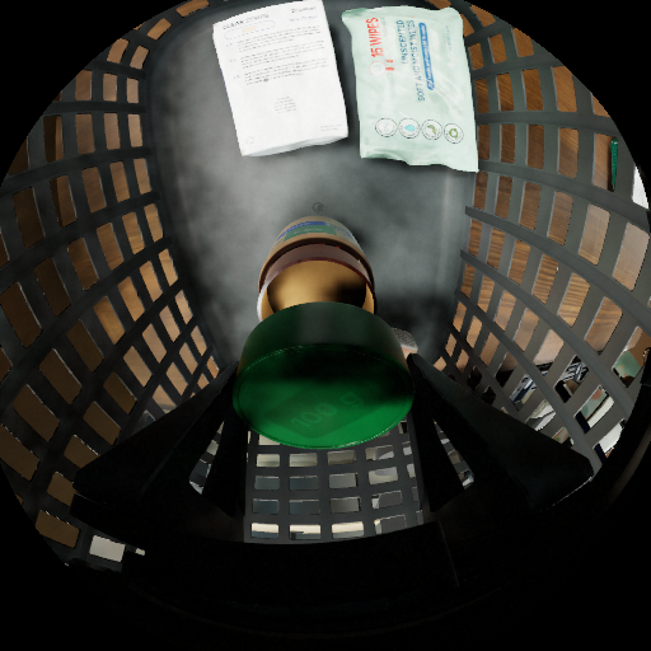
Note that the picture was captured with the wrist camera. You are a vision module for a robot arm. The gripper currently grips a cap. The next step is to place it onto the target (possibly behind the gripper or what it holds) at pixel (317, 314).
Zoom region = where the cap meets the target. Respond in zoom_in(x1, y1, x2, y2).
zoom_in(160, 210, 410, 460)
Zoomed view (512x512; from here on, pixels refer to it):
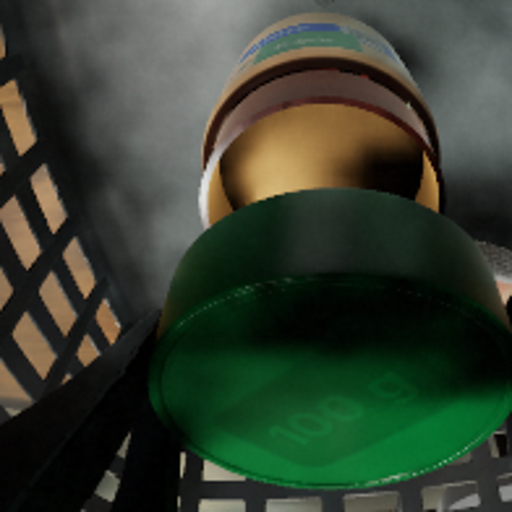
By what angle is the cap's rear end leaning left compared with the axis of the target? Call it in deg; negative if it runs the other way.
1
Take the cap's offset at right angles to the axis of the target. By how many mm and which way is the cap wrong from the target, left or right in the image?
1.1 mm right
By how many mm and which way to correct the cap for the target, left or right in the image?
1.1 mm left
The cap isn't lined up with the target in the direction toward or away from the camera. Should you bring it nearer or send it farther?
Nearer
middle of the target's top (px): (323, 213)
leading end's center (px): (333, 329)
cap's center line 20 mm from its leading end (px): (336, 412)
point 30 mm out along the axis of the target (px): (326, 301)
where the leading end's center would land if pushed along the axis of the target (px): (329, 241)
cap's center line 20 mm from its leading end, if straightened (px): (337, 412)
